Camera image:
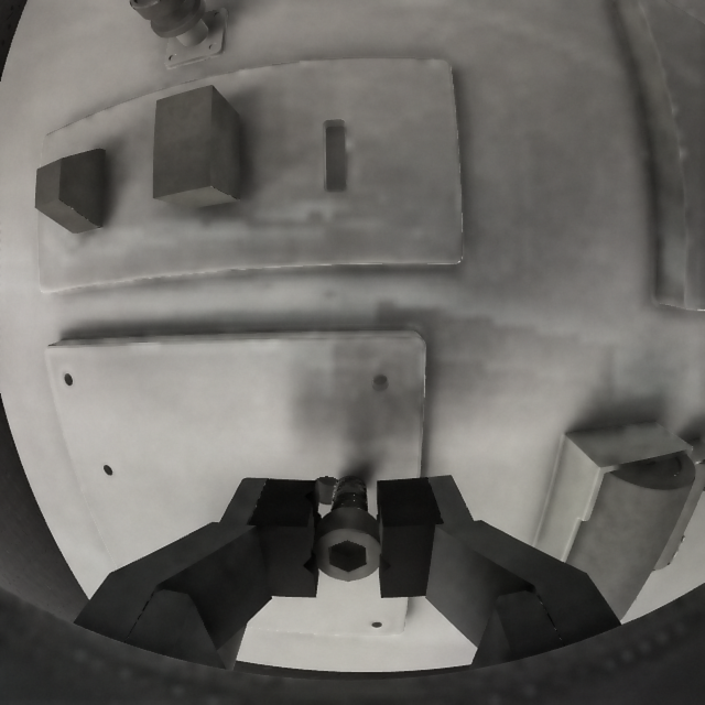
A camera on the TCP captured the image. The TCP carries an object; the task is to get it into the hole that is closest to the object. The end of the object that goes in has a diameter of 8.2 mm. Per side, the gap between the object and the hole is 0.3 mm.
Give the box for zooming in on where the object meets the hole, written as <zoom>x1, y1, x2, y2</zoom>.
<zoom>270, 430, 440, 600</zoom>
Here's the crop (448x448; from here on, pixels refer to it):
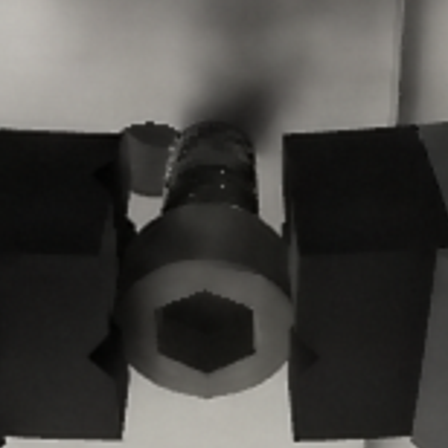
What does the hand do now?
Swing the object's back end 8° further from the camera, pivoting on its leading end. Shift the object 5.6 mm to the left and 2.1 mm further from the camera. Then guide it straight in.
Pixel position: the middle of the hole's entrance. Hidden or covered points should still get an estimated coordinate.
(152, 161)
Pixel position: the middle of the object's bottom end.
(212, 156)
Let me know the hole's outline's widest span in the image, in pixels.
92 px
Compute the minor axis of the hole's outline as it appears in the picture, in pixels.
72 px
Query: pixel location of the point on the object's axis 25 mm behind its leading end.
(206, 306)
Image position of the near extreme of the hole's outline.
(156, 124)
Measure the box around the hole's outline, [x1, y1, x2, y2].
[107, 124, 198, 197]
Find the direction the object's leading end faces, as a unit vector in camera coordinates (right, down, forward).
[0.01, -0.09, 1.00]
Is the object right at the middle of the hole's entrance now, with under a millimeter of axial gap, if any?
yes
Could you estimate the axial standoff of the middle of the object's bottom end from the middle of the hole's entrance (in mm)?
0.8 mm
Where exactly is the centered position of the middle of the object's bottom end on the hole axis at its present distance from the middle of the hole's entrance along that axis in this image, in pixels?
(152, 166)
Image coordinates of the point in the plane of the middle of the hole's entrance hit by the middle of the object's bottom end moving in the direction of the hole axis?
(212, 151)
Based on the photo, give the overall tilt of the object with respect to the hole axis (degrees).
9°
